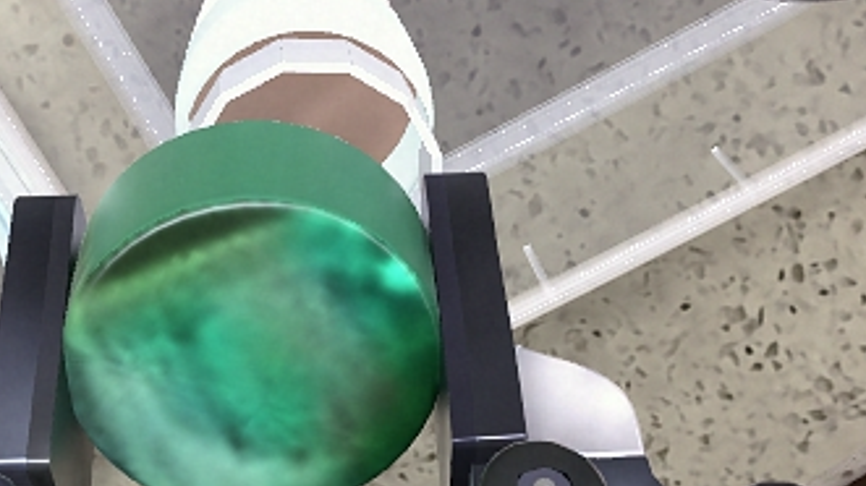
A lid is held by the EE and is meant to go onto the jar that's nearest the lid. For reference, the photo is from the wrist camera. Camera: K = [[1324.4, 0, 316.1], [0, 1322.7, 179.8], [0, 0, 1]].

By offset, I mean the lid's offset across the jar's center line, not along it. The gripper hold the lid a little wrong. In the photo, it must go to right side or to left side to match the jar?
Right side
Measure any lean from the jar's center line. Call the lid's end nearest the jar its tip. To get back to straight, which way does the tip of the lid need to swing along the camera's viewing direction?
Away from the camera
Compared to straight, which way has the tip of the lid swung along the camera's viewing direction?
Toward the camera
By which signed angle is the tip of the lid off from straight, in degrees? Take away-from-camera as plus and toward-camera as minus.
-11°
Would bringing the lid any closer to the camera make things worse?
No
